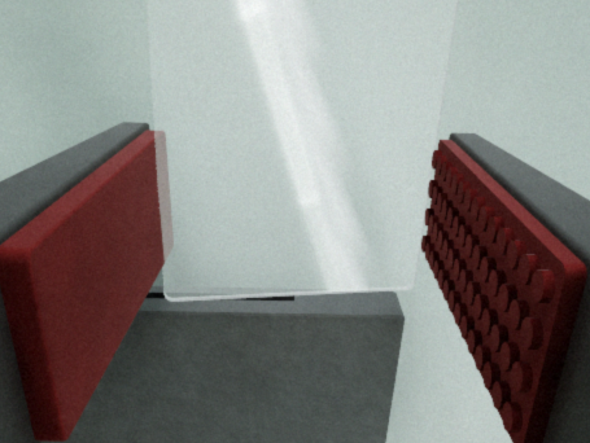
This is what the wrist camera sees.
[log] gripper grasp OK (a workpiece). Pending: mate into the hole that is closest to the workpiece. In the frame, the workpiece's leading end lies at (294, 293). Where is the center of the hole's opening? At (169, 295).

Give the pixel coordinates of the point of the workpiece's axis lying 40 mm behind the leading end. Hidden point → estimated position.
(306, 67)
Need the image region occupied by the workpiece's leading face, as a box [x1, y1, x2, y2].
[164, 286, 414, 302]
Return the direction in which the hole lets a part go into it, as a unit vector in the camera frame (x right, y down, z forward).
[-0.05, 0.86, 0.50]
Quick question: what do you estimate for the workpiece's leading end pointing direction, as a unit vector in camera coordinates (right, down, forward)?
[-0.06, 0.89, 0.45]
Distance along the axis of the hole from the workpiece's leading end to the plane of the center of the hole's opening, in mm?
2.9 mm
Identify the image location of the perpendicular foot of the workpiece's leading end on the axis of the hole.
(168, 282)
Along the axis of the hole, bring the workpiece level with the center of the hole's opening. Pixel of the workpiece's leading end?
(294, 306)
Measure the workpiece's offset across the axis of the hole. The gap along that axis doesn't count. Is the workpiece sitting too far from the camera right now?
No
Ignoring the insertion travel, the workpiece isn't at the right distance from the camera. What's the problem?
It's too close to the camera.
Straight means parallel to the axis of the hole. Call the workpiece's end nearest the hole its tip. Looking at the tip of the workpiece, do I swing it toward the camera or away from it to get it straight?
Away
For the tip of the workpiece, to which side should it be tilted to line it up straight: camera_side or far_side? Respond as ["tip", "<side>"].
["tip", "far_side"]
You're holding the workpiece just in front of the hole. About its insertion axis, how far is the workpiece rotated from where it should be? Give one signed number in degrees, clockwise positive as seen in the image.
-10°
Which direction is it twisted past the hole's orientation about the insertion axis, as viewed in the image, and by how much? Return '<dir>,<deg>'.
counterclockwise,10
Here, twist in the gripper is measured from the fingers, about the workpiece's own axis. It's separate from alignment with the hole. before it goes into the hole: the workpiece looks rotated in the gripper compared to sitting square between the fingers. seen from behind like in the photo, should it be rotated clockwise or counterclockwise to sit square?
clockwise
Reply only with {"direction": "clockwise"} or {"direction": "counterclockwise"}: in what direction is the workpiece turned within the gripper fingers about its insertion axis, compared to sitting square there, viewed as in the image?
{"direction": "counterclockwise"}
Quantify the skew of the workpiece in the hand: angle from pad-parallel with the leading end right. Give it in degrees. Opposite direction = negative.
-2
